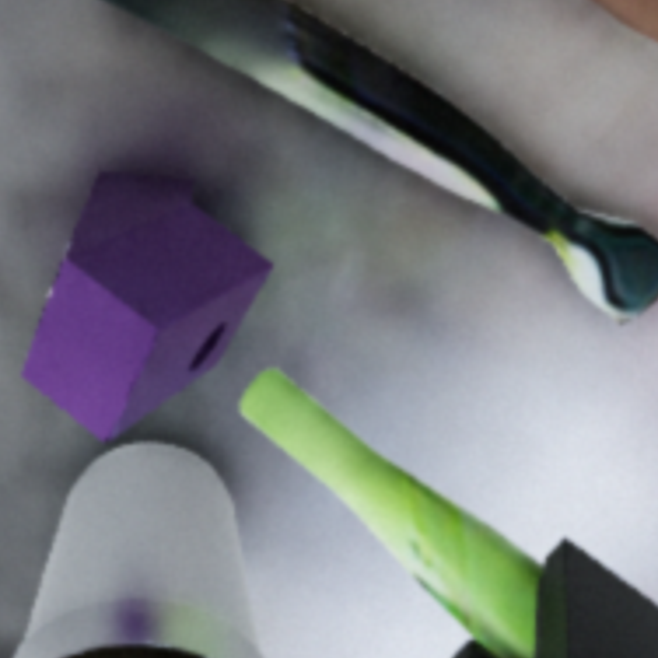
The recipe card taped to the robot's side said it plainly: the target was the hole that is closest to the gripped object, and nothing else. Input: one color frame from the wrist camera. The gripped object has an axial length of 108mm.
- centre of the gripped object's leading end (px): [250, 384]
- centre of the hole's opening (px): [207, 347]
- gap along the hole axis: 11.0 mm
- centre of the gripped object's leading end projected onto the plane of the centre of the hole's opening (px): [208, 351]
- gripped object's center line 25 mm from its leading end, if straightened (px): [348, 461]

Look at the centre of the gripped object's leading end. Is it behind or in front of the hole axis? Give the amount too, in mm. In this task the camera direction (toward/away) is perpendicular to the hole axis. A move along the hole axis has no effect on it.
Can't tell exactly from this view: somewhere between 4.0 mm in front and 8.0 mm behind. I'd look again from closer, or from another side.

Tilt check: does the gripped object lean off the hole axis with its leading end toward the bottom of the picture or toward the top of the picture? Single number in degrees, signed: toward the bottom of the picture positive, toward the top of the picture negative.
-1.5

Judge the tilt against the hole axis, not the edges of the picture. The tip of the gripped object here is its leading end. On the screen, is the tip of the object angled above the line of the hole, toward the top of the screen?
Yes
